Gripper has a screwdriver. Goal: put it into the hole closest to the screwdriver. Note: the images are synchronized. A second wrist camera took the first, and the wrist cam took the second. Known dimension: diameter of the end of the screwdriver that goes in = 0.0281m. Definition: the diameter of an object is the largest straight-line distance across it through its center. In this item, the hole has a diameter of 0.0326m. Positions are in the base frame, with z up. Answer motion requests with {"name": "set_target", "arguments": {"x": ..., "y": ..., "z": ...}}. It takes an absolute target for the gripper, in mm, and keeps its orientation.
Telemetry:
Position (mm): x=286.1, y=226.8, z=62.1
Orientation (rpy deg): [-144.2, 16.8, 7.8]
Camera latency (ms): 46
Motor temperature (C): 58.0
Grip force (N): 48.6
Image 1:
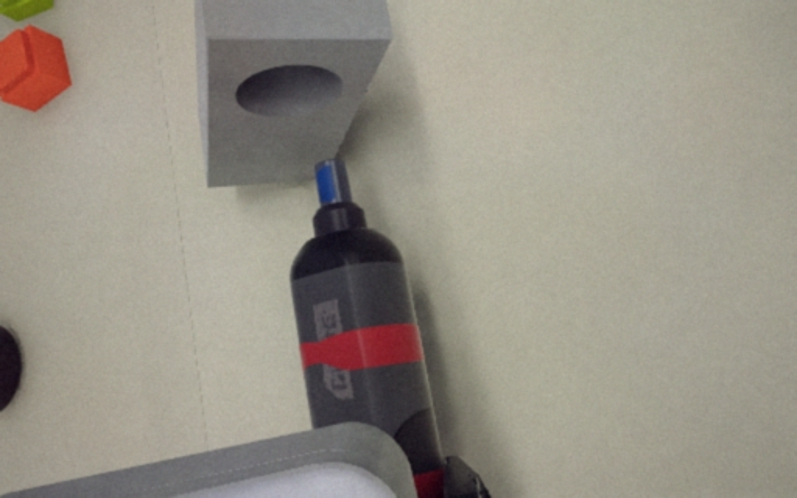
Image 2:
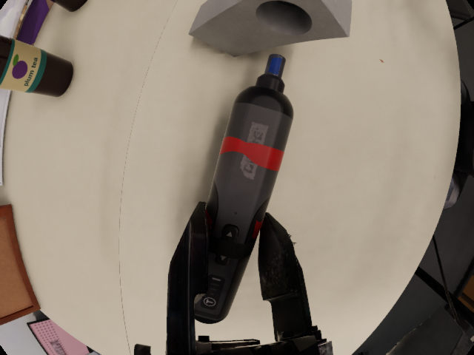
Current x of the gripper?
286.1
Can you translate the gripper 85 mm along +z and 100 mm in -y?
{"name": "set_target", "arguments": {"x": 286.1, "y": 126.8, "z": 147.1}}
